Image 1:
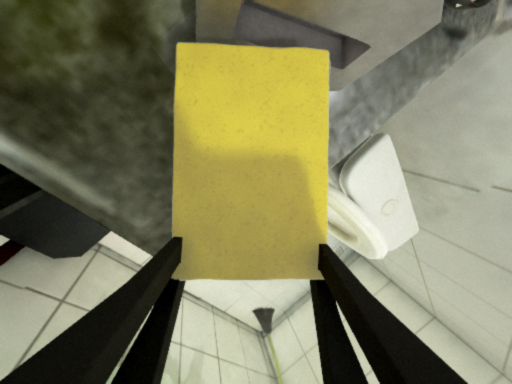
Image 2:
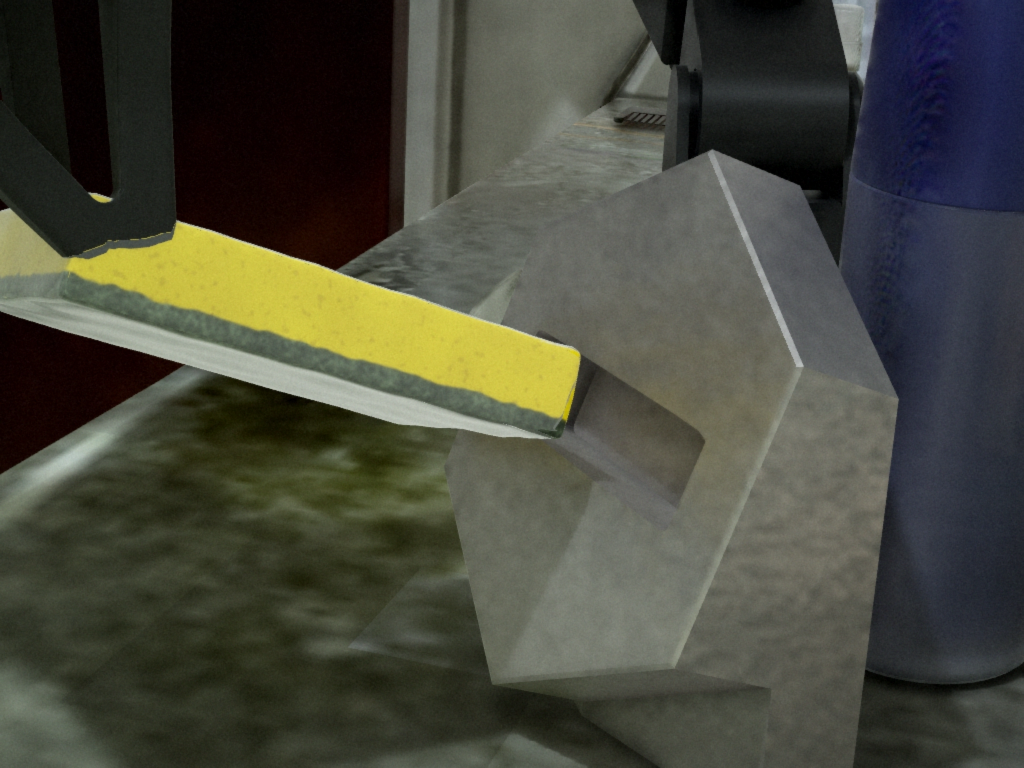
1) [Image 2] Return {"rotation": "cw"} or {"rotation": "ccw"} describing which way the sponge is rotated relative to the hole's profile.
{"rotation": "ccw"}
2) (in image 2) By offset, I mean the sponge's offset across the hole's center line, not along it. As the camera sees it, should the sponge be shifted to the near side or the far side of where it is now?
the near side
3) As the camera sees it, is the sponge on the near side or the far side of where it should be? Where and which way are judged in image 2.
the far side
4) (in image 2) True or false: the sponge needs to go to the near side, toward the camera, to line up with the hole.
True
